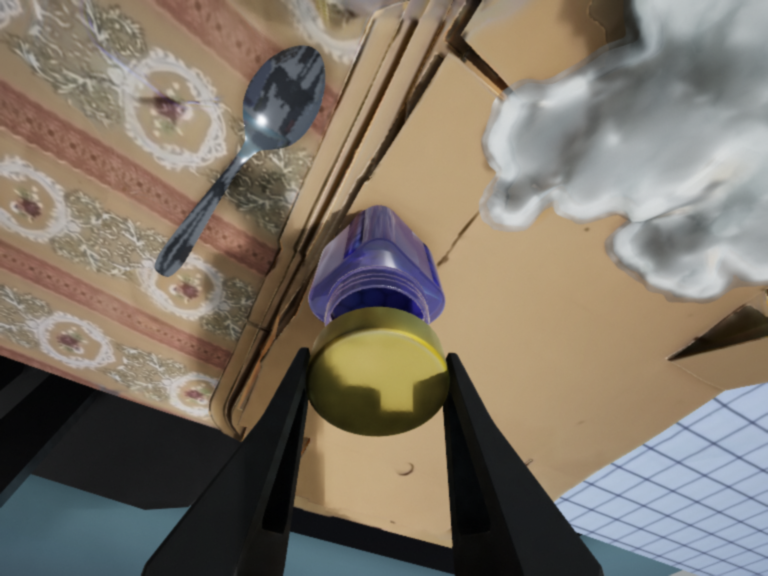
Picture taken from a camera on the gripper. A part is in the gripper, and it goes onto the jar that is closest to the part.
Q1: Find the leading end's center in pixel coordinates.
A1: (377, 362)
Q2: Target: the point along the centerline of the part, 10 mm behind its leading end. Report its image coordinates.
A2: (377, 379)
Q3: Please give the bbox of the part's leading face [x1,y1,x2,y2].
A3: [311, 306, 443, 409]
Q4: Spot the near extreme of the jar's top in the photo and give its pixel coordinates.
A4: (377, 284)
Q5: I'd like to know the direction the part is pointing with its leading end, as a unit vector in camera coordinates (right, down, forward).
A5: [-0.02, -0.48, 0.88]
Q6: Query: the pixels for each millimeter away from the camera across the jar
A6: 1.6
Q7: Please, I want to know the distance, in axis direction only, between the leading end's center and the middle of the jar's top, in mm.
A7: 25.8
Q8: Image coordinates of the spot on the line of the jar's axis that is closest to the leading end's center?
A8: (376, 366)
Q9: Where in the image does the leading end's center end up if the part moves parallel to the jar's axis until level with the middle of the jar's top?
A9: (377, 325)
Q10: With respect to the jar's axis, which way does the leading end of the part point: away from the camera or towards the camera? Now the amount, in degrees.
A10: 3° away
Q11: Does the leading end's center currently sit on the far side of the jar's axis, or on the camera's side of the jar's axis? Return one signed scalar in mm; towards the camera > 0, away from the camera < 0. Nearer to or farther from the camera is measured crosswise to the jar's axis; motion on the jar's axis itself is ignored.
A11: +2.1
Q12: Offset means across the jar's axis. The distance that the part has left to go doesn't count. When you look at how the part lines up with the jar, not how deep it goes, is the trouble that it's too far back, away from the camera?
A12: No
